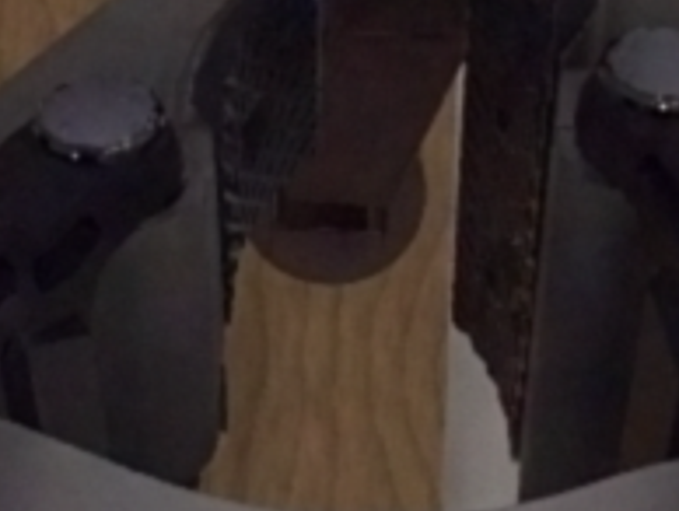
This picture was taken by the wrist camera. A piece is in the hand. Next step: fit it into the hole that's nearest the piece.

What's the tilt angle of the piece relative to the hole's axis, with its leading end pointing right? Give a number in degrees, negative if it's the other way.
-1
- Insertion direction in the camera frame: [-0.07, 0.28, 0.96]
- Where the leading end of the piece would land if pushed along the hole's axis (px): [334, 179]
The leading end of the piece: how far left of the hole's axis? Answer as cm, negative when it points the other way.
-0.06
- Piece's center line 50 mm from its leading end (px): [383, 43]
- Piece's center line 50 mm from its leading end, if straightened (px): [371, 74]
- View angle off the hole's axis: 13 degrees
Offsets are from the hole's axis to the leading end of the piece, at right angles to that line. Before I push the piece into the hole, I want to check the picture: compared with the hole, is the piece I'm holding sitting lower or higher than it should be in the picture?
higher
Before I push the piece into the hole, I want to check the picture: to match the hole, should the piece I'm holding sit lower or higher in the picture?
lower
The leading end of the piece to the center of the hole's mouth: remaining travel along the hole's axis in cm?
Hard to tell from nearly end-on: probably 0.00 to 1.10 cm. A look from the side would help.
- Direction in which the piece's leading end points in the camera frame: [-0.10, 0.35, 0.93]
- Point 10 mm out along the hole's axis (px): [335, 173]
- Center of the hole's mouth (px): [330, 188]
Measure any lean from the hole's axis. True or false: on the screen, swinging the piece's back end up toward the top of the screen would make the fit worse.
True
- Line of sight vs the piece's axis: 18 degrees
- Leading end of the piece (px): [336, 173]
